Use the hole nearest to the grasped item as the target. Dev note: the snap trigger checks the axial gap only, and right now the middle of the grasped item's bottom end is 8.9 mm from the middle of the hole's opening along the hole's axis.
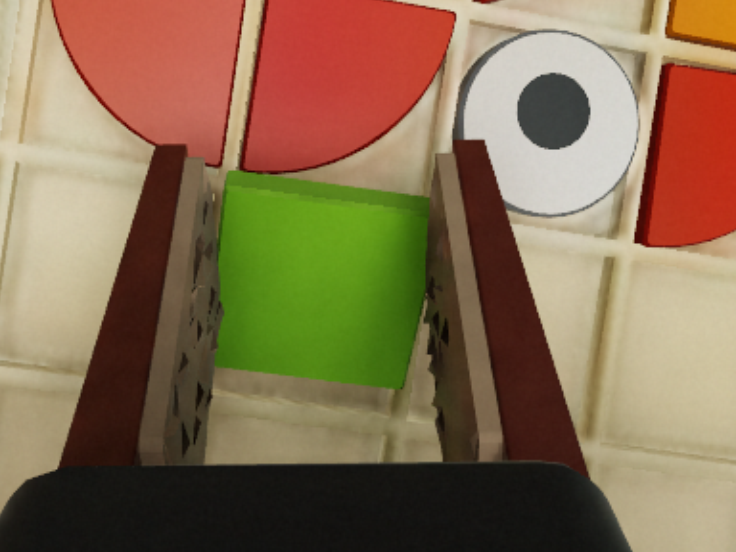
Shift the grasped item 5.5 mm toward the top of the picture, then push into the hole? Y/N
No. That move goes the wrong way. Tilt the grasped item's rear end 6.9° to the right and 25.5° toward the top of the picture, pivoting on its leading end. Roll it 2.2° clockwise, as seen from its rear end. Move the grasped item 5.5 mm toward the bottom of the picture. Then slide it straight in.
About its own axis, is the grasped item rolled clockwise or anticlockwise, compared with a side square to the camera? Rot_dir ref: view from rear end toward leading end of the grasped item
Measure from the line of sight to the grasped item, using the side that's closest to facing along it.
Clockwise
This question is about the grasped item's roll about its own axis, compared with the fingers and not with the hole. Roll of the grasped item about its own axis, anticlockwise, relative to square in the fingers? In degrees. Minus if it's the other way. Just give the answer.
-9.7
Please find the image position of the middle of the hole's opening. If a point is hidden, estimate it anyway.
(312, 309)
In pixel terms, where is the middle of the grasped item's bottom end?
(318, 275)
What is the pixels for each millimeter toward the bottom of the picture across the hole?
7.4
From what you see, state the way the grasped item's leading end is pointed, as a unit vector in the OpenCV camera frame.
[0.01, -0.46, 0.89]
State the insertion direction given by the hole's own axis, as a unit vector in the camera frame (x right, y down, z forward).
[-0.12, -0.03, 0.99]
